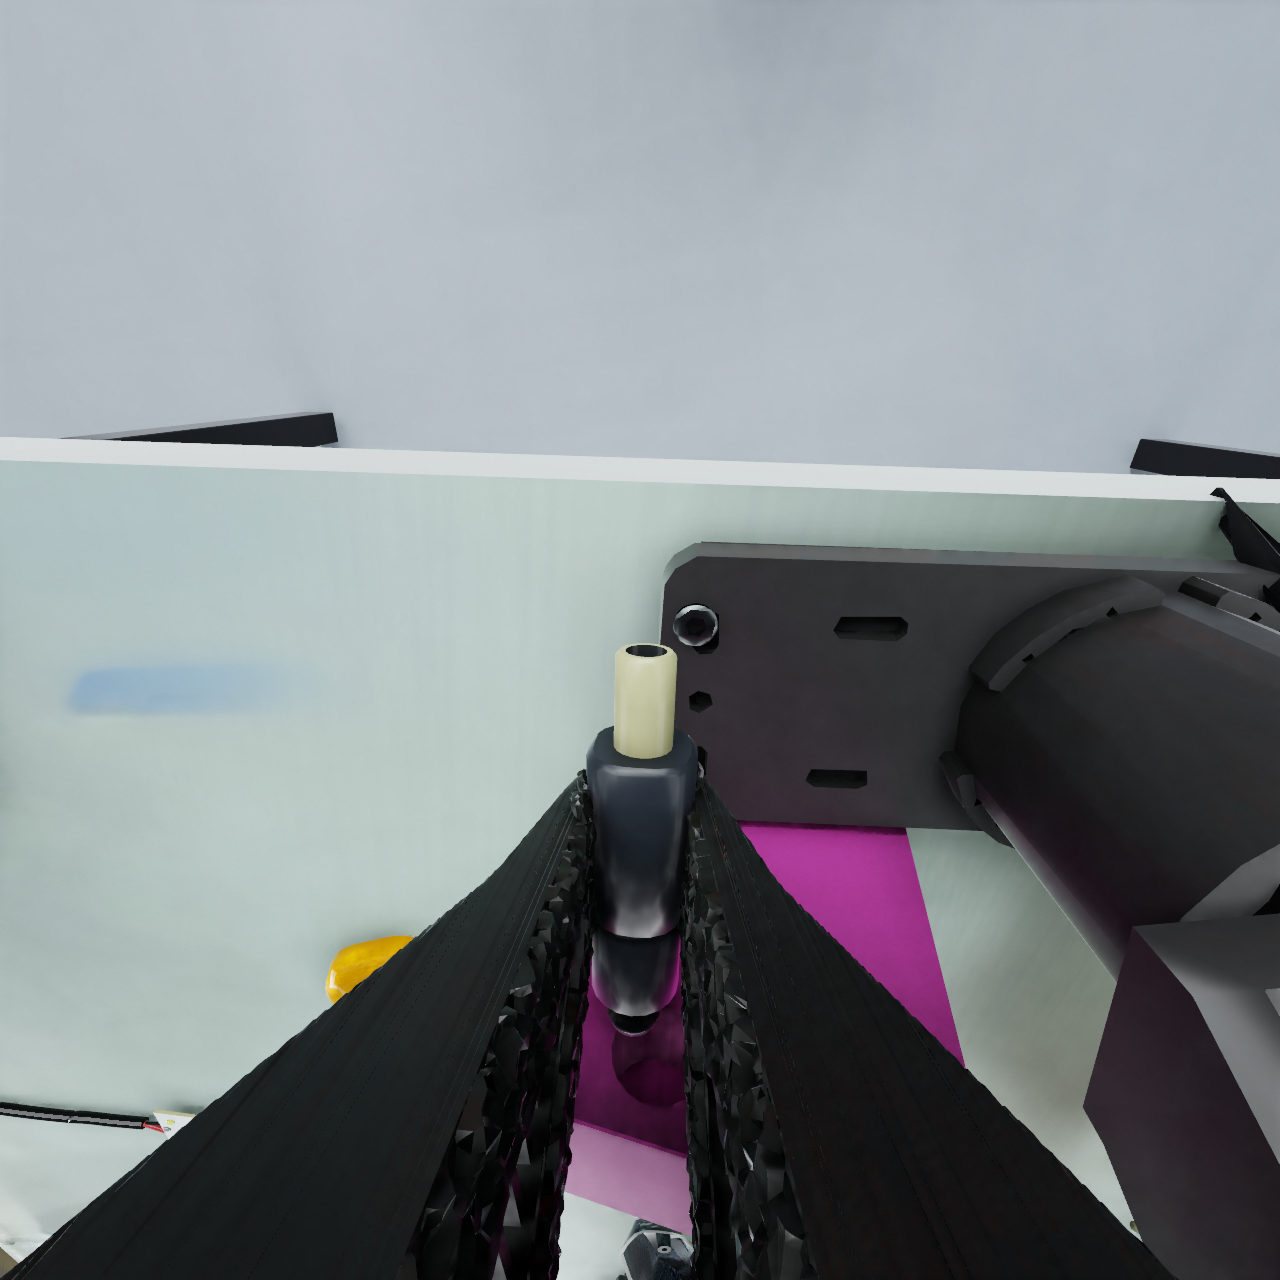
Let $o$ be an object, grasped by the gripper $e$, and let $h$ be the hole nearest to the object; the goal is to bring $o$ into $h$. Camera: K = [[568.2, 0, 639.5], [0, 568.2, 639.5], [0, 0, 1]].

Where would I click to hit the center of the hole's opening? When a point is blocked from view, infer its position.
(658, 1052)

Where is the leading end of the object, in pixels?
(633, 1015)

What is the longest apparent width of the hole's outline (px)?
101 px

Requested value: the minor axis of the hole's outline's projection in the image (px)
92 px

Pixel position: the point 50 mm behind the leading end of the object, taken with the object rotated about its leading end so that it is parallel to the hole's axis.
(646, 792)

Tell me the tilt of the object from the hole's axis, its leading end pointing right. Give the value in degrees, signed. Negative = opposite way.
1

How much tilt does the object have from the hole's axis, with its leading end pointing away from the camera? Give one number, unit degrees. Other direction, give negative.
-9

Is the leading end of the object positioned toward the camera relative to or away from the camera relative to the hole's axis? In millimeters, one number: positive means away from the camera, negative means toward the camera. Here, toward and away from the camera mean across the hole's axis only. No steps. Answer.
4.0

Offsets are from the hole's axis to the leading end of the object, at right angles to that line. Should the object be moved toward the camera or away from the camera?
toward the camera

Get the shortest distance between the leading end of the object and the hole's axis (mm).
6.2 mm
